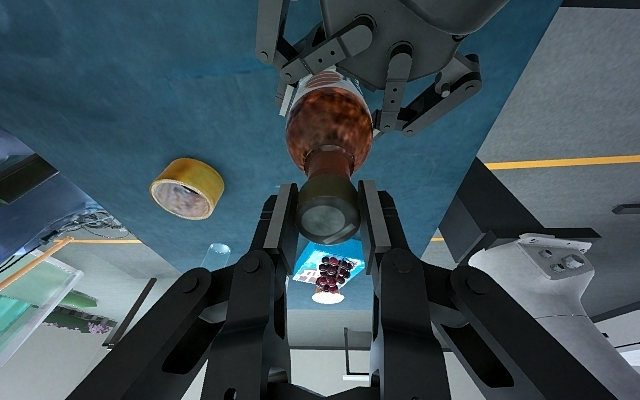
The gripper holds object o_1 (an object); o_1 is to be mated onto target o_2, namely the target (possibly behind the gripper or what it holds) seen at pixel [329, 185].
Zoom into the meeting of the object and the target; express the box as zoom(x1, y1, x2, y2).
zoom(270, 140, 400, 270)
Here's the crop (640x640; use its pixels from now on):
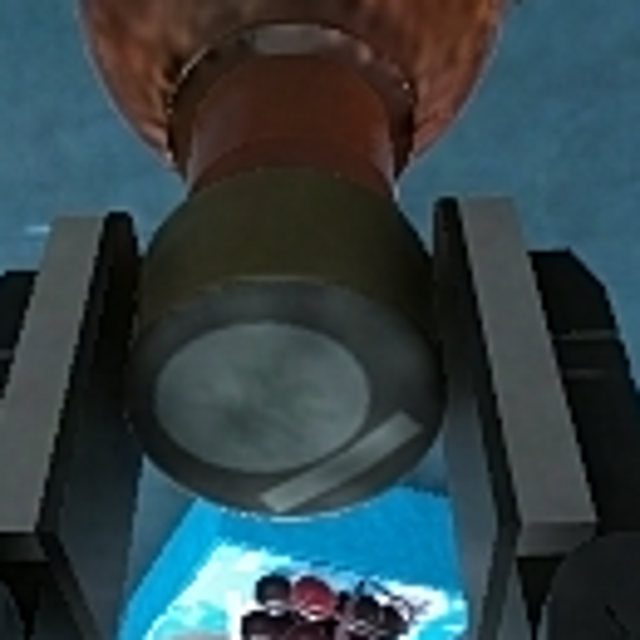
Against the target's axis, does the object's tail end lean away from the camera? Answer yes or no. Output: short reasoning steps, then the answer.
Leading end at [286, 298]
10 mm back along its center line: [285, 358]
If it were straight, that would be at [286, 371]
The difference has a component of 11.8 px towards the camera
At about 6.83 px/mm, that's 11.8 / 6.83 = 1.7 mm
Its tail end leans asin(1.7 / 10) = 10° that way, so its leading end points away from the camera
So: no
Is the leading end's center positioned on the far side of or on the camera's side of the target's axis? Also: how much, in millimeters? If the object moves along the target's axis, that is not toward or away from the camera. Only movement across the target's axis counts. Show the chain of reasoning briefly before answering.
Leading end at [286, 298], target at [290, 223]
Gap along the axis ≈ 14.7 mm
Pushed straight on, it lands at [285, 206]
Its miss has a component of 16.9 px towards the camera
Scale that way ≈ 6.62 px/mm
Offset = 16.9 / 6.62 = 2.6 mm
So: camera's side, 2.6 mm
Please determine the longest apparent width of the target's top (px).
216 px
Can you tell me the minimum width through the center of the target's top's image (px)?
164 px
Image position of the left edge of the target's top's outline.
[182, 224]
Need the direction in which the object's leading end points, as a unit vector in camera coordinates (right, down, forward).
[0.04, -0.57, 0.82]
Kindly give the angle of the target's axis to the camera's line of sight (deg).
41°
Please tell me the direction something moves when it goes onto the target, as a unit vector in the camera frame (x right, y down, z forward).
[0.03, -0.71, 0.71]
